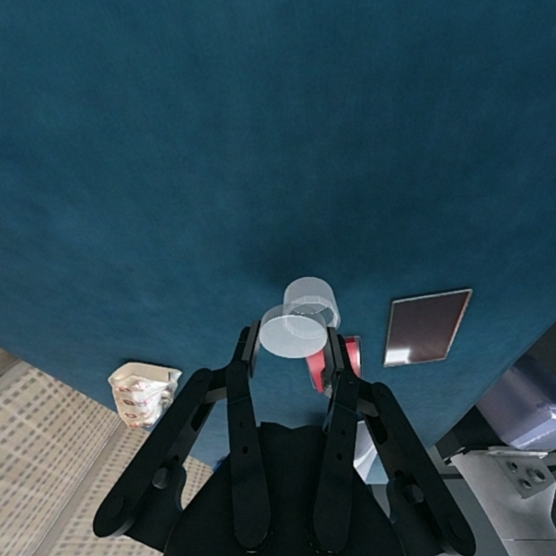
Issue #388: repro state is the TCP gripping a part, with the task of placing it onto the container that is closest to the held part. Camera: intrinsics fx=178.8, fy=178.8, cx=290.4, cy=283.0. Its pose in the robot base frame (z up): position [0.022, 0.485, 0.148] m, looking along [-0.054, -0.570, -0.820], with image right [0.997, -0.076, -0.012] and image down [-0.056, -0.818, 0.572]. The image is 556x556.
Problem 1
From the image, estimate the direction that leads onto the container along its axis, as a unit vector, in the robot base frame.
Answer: [0.00, 0.00, -1.00]
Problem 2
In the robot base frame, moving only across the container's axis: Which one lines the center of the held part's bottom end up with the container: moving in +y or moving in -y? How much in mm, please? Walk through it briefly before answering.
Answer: Move right ≈ 15.6 mm, along [1.00, 0.00, 0.00]
Move away from the camera ≈ 4.7 mm, along [0.00, -1.00, 0.00]
y: 15.6 × 0.0 + 4.7 × -1.0 = -4.7 mm
Answer: -y, 4.7 mm
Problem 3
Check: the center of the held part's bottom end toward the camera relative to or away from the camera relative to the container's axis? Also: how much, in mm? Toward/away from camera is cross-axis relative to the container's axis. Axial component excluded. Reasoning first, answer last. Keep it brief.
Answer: Leading end at (293, 327), container at (311, 321)
Gap along the axis ≈ 9.4 mm
Pushed straight on, it lands at (293, 318)
Its miss has a component of 3.7 px toward the camera
Scale that way ≈ 0.79 px/mm
Offset = 3.7 / 0.79 = 4.7 mm
Answer: toward, 4.7 mm
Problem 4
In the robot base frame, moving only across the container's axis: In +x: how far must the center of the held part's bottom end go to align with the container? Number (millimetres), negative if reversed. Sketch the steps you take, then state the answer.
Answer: Move right ≈ 15.6 mm, along [1.00, 0.00, 0.00]
Move away from the camera ≈ 4.7 mm, along [0.00, -1.00, 0.00]
x: 15.6 × 1.0 + 4.7 × 0.0 = 15.6 mm
Answer: 15.6
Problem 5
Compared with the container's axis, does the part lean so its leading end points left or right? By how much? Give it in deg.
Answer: right, 1°
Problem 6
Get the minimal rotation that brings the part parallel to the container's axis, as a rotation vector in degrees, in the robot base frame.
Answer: [-1, 1, 0]
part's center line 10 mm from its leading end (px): (292, 336)
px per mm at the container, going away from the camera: 0.8
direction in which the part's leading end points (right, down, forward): [0.04, -0.59, 0.81]
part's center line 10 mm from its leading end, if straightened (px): (293, 336)
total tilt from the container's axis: 2°
